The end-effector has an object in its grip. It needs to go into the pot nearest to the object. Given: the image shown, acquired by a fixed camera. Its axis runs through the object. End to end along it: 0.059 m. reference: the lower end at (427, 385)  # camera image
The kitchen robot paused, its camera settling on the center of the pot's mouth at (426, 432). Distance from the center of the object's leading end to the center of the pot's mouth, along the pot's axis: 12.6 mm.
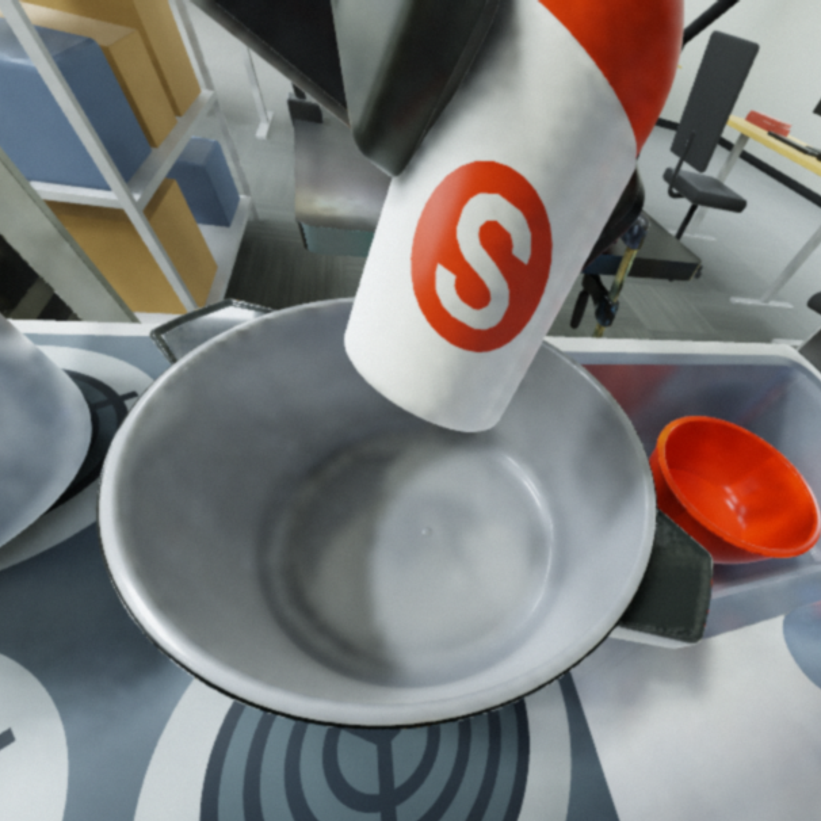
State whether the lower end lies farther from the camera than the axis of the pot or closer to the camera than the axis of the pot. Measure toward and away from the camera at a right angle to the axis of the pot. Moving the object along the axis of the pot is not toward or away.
Farther

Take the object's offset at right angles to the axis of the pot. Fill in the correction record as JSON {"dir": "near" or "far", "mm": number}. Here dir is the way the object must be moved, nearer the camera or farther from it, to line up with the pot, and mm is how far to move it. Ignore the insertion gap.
{"dir": "near", "mm": 1.6}

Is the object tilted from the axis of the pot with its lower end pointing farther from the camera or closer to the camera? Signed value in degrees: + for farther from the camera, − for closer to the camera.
-14

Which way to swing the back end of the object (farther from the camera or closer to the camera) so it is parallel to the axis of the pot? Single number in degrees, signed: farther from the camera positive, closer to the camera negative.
-14

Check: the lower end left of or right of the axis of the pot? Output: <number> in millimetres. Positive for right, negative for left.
0.3

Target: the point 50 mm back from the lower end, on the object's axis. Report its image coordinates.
(578, 34)

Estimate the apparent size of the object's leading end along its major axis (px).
169 px

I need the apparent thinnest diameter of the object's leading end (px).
62 px

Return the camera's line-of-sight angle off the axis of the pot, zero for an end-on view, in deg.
44 degrees

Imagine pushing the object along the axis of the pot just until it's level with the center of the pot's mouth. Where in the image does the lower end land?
(427, 427)
